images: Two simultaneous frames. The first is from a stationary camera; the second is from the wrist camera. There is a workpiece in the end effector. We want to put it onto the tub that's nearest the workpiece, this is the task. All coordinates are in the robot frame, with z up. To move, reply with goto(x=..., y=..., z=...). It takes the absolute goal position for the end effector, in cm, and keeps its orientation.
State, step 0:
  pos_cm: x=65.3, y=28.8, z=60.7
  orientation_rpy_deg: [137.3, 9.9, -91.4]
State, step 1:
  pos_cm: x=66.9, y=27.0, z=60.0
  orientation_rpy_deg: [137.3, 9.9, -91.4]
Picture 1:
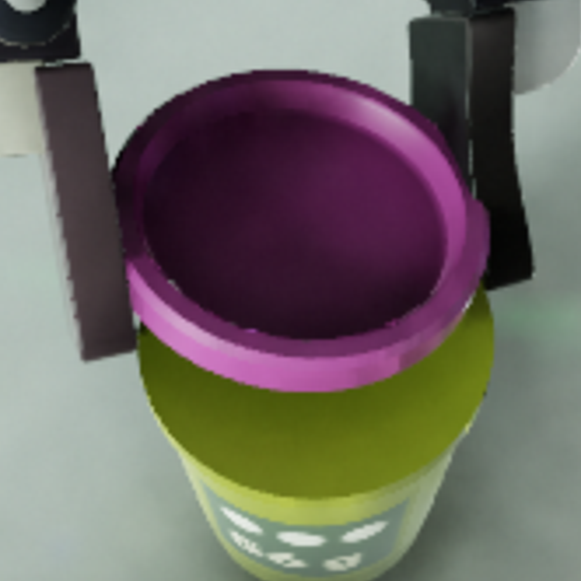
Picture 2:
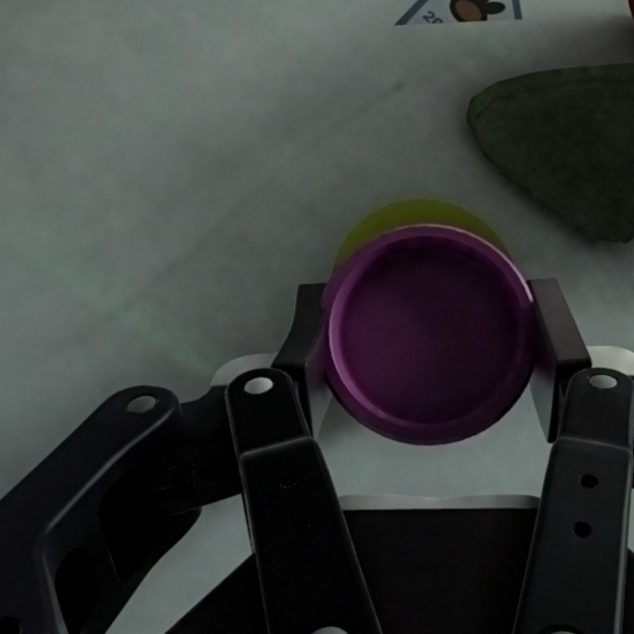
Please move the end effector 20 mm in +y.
goto(x=66.9, y=29.0, z=60.0)
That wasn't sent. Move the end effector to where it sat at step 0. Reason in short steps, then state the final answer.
Now at x=66.9, y=27.0, z=60.0
Move by x=-1.6, y=1.8, z=0.7
x: 66.9 - 1.6 = 65.3
y: 27.0 + 1.8 = 28.8
z: 60.0 + 0.7 = 60.7
Answer: goto(x=65.3, y=28.8, z=60.7)
